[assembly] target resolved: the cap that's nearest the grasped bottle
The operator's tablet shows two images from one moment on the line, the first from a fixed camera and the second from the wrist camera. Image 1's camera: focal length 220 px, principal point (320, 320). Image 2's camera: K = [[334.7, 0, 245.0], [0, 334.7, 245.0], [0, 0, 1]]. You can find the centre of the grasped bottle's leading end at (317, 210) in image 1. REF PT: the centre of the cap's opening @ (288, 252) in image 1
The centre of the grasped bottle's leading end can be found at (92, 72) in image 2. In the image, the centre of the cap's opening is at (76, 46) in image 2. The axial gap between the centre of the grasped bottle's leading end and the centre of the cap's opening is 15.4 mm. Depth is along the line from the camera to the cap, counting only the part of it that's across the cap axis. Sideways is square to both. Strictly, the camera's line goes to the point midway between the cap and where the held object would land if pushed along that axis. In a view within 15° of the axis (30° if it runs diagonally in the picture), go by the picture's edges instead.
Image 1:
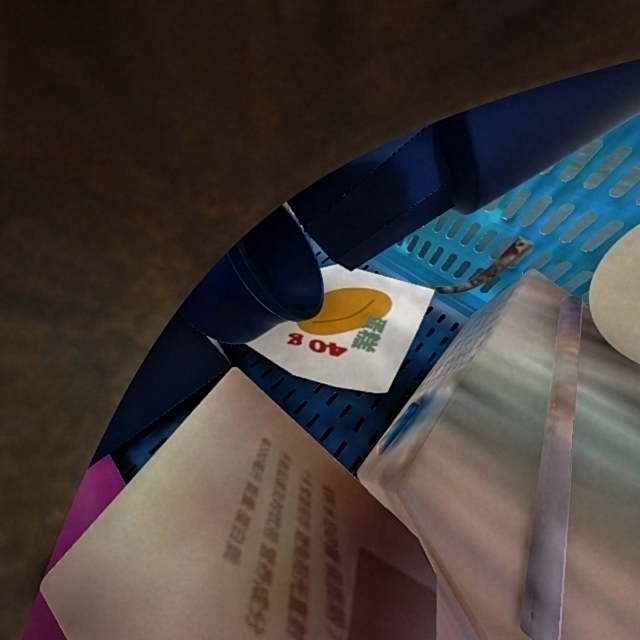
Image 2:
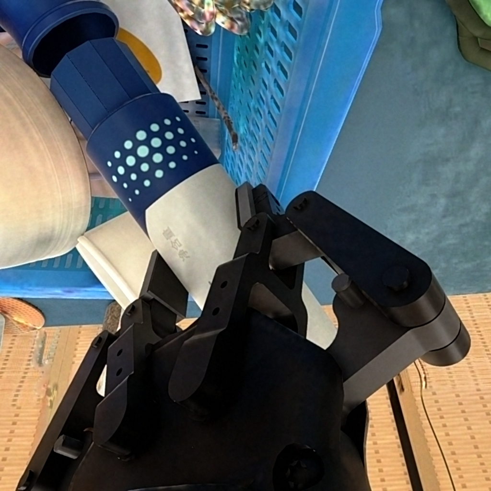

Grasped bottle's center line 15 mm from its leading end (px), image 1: (360, 172)
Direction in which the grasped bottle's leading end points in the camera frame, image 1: [-0.78, 0.43, 0.46]
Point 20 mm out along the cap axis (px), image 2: (103, 85)
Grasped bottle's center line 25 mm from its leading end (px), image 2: (124, 117)
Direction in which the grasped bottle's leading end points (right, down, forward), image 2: [-0.58, -0.81, -0.08]
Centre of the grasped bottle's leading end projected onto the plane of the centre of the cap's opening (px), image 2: (70, 41)
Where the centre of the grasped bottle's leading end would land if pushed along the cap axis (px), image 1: (277, 235)
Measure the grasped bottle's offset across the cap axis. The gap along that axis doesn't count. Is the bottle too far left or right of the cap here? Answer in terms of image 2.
left
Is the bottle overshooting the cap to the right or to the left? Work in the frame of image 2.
left
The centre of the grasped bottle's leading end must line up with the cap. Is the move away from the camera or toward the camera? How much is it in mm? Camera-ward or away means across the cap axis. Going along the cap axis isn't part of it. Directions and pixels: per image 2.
6 mm away
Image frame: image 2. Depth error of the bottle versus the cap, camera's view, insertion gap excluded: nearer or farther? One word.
nearer
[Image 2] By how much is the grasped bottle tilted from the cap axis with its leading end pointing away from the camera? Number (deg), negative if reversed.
8
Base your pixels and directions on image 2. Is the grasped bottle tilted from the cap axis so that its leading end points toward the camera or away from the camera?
Away
